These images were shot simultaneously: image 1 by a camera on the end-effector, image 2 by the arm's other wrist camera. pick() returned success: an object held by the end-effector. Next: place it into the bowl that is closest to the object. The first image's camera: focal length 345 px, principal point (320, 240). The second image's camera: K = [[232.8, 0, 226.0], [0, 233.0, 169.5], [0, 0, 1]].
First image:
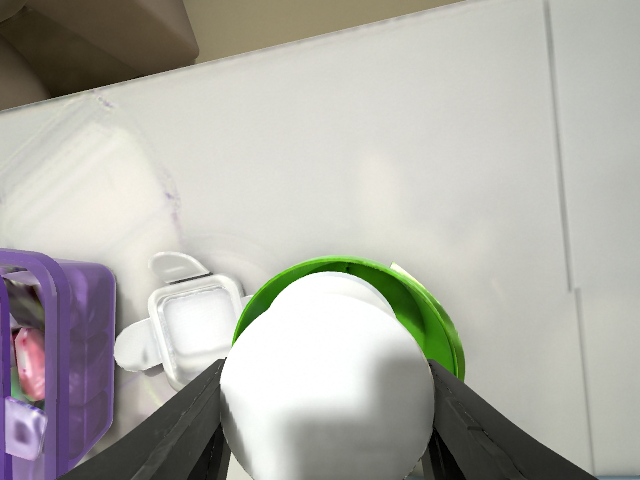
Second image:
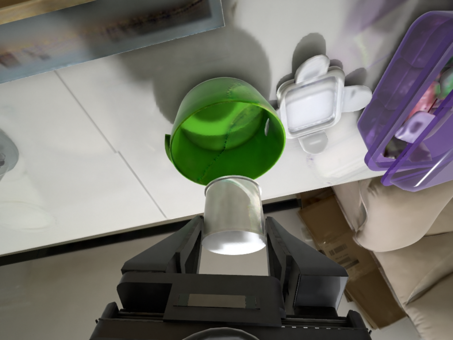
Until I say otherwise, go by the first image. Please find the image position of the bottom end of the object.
(330, 339)
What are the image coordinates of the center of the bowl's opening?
(337, 371)
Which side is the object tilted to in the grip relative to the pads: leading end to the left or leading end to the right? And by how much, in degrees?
2 degrees right
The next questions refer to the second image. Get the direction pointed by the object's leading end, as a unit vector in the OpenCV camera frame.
[0.00, -0.79, 0.62]
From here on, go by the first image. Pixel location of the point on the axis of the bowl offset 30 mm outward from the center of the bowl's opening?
(325, 410)
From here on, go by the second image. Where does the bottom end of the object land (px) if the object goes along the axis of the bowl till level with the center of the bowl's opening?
(228, 170)
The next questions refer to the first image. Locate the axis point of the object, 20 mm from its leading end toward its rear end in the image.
(328, 360)
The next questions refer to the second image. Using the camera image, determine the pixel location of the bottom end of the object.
(232, 191)
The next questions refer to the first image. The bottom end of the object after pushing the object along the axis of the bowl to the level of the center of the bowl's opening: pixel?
(339, 318)
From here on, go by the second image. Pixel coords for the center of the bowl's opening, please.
(228, 151)
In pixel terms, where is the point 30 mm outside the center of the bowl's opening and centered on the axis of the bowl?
(234, 178)
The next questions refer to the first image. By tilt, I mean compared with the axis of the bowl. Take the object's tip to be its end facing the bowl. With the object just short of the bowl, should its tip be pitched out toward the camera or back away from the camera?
Out toward the camera
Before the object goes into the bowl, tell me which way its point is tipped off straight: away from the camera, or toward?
Away
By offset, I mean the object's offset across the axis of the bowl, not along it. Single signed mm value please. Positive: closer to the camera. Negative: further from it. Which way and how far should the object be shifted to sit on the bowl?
-22.6
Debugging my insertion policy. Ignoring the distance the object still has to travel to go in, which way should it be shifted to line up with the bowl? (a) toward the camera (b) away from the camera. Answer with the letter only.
b
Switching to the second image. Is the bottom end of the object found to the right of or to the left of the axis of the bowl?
left
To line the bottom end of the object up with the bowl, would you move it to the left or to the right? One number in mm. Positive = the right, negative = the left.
3.2
